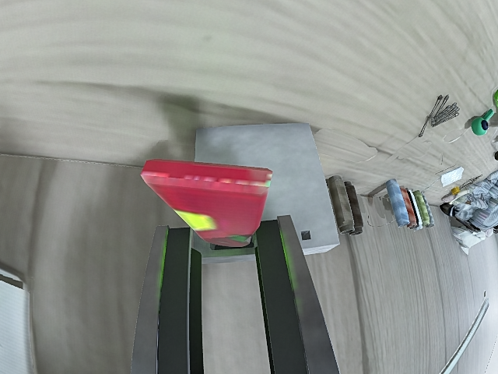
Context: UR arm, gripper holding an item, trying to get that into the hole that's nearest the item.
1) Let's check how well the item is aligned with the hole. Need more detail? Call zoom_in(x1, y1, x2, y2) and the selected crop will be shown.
zoom_in(150, 150, 270, 270)
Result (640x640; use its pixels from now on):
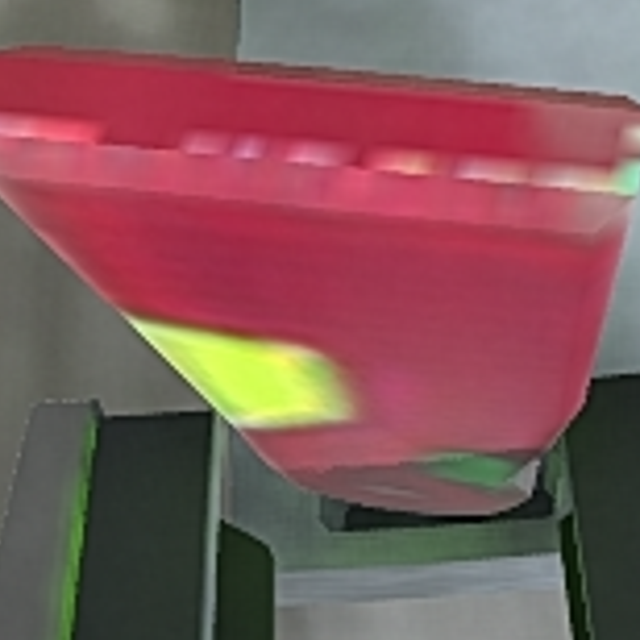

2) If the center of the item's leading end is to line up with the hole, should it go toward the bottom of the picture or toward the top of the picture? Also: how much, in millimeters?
up, 1 mm

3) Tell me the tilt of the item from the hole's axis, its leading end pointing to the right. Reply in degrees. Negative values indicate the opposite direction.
0

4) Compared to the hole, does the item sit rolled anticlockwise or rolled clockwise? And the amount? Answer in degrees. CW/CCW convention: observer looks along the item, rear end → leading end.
clockwise, 10 degrees

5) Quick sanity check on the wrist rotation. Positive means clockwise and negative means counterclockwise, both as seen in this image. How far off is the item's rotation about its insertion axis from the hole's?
10°

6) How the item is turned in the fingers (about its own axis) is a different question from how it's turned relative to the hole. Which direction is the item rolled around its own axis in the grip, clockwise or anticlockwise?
clockwise

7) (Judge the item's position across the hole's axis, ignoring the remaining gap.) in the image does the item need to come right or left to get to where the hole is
right

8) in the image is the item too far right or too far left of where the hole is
too far left

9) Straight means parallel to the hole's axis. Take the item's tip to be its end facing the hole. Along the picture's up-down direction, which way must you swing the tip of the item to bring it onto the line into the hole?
Downward

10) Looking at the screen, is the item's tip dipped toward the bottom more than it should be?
No
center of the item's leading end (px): [415, 487]
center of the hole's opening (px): [440, 490]
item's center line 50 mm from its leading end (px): [346, 317]
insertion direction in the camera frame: [-0.02, 0.44, 0.90]
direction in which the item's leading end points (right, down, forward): [-0.02, 0.39, 0.92]

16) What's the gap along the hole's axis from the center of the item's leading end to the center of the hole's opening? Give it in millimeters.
Hard to tell from nearly end-on: roughly 0 to 6 mm. A look from the side would settle it.
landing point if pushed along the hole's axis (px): [417, 495]
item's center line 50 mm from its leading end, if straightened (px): [347, 263]
